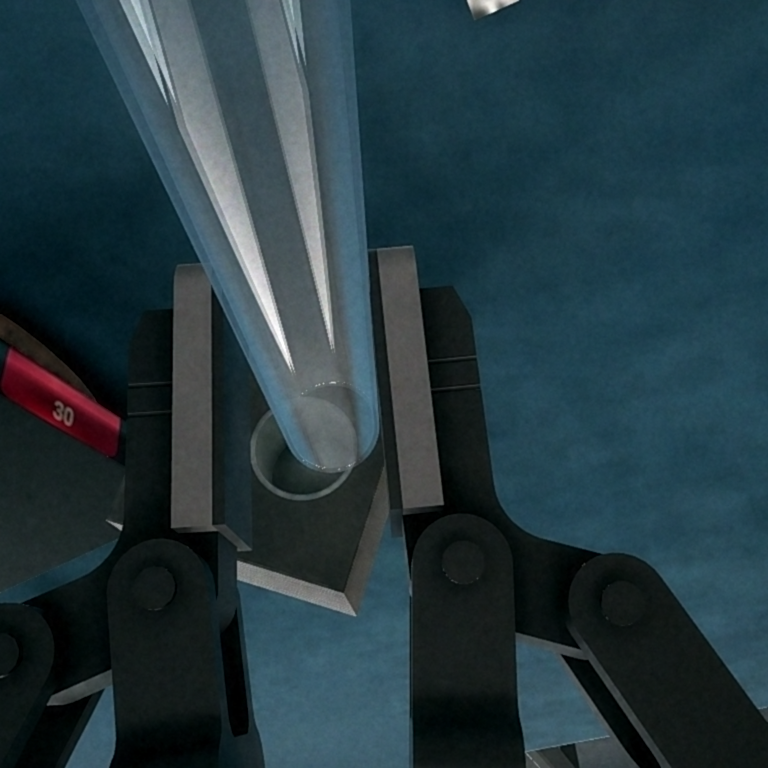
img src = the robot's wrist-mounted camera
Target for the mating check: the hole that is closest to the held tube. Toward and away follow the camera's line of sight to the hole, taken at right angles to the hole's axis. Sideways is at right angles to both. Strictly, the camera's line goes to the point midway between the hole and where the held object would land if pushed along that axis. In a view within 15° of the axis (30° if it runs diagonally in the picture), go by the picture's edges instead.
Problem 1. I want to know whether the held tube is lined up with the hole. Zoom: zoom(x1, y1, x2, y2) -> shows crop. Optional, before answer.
zoom(170, 210, 470, 510)
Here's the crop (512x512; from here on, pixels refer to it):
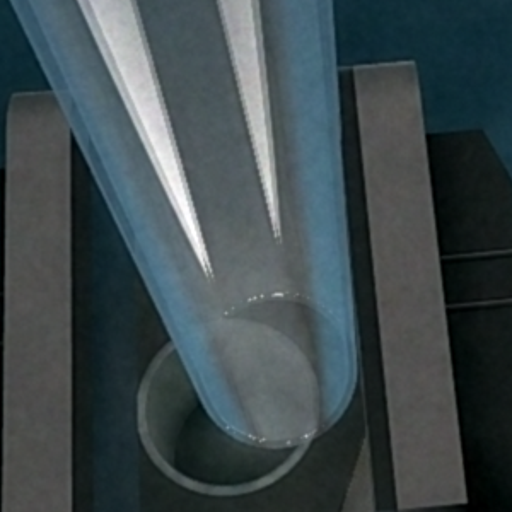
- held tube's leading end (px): [276, 369]
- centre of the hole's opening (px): [227, 405]
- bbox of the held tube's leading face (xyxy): [196, 293, 357, 448]
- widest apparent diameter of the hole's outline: 167 px
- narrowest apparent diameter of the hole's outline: 156 px
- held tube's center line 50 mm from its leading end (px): [239, 228]
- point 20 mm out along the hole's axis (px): [206, 354]
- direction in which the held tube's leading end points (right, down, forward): [0.01, 0.30, 0.95]
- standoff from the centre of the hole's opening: 8.8 mm
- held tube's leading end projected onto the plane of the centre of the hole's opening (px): [282, 391]
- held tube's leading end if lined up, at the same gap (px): [219, 384]
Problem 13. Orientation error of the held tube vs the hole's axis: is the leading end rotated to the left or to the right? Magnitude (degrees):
0°
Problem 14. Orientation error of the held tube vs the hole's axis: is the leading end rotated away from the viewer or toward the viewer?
away
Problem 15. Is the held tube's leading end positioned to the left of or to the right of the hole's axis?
right
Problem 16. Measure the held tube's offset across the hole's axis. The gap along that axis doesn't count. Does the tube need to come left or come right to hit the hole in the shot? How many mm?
Left, 7.2 mm
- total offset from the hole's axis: 7.2 mm
